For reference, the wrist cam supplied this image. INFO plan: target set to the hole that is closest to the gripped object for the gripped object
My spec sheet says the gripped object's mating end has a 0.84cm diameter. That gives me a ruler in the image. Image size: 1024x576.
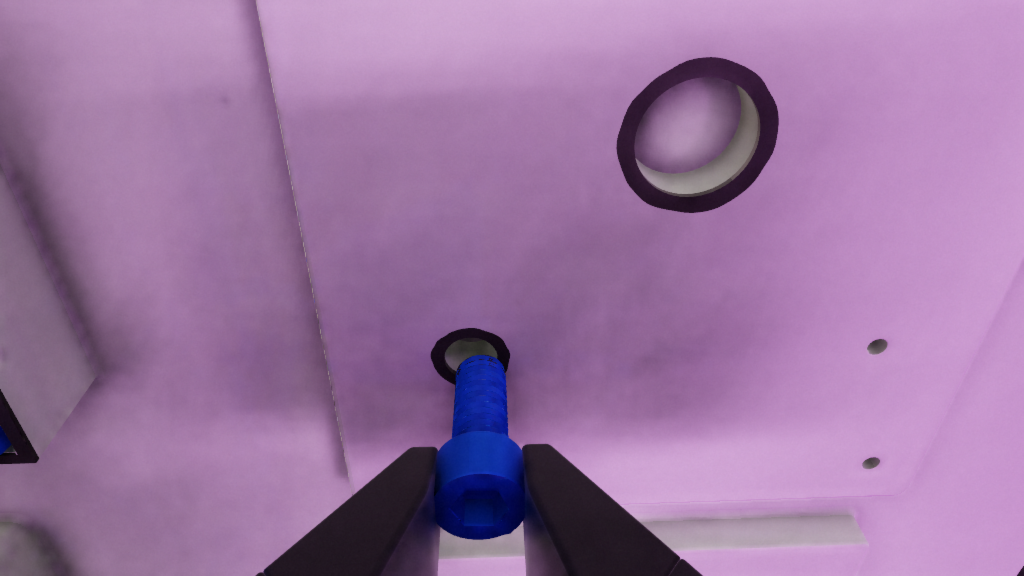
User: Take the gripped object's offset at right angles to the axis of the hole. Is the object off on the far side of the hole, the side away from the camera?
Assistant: Yes

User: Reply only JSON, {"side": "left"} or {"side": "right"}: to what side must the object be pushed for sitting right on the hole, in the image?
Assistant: {"side": "left"}

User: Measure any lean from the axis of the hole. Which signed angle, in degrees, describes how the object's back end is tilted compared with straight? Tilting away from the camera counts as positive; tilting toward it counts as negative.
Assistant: -3°

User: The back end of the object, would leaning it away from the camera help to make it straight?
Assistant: Yes

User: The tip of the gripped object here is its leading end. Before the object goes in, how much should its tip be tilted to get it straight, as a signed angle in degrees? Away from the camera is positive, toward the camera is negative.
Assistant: -3°
